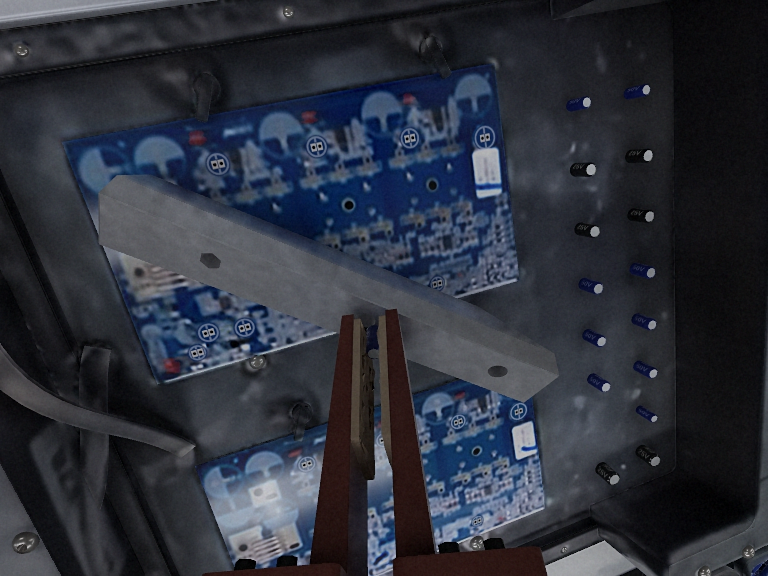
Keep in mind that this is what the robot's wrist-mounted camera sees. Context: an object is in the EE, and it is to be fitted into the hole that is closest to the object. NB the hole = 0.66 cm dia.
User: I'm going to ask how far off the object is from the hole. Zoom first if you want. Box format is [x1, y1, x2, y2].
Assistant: [320, 290, 420, 390]
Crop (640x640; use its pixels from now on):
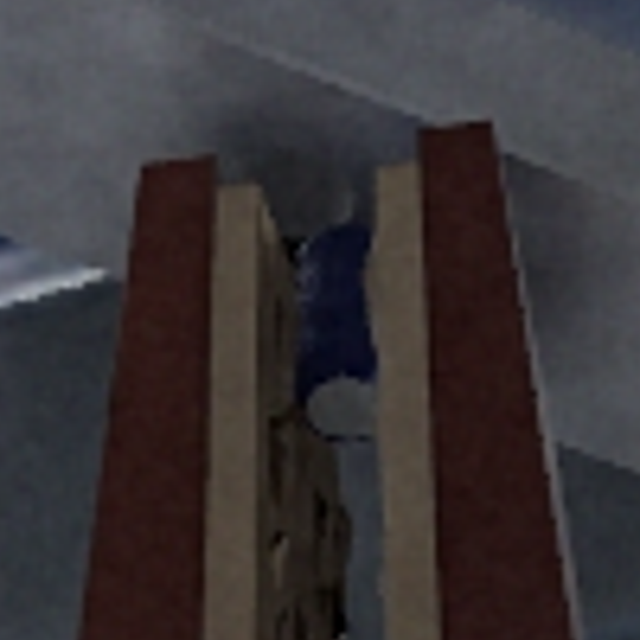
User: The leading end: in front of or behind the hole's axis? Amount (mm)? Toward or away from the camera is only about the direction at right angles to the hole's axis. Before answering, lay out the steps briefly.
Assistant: Leading end at (349, 256), hole at (287, 194)
Gap along the axis ≈ 2.2 mm
Pushed straight in, it lands at (354, 222)
Its miss has a component of 16.8 px away from the viewer
Scale that way ≈ 13.59 px/mm
Offset = 16.8 / 13.59 = 1.2 mm
Answer: behind, 1.2 mm
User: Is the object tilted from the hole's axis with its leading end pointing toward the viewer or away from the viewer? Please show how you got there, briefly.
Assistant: Leading end at (349, 256)
10 mm back along its center line: (347, 395)
If it were straight, that would be at (323, 419)
The difference has a component of 23.8 px toward the viewer
At about 13.49 px/mm, that's 23.8 / 13.49 = 1.8 mm
Its tail end leans asin(1.8 / 10) = 10° that way, so its leading end points away from the viewer
Answer: away
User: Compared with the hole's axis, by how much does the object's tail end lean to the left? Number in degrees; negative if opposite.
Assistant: -5
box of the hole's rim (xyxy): [220, 148, 354, 239]
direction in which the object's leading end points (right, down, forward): [-0.01, -0.56, 0.83]
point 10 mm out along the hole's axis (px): (258, 353)
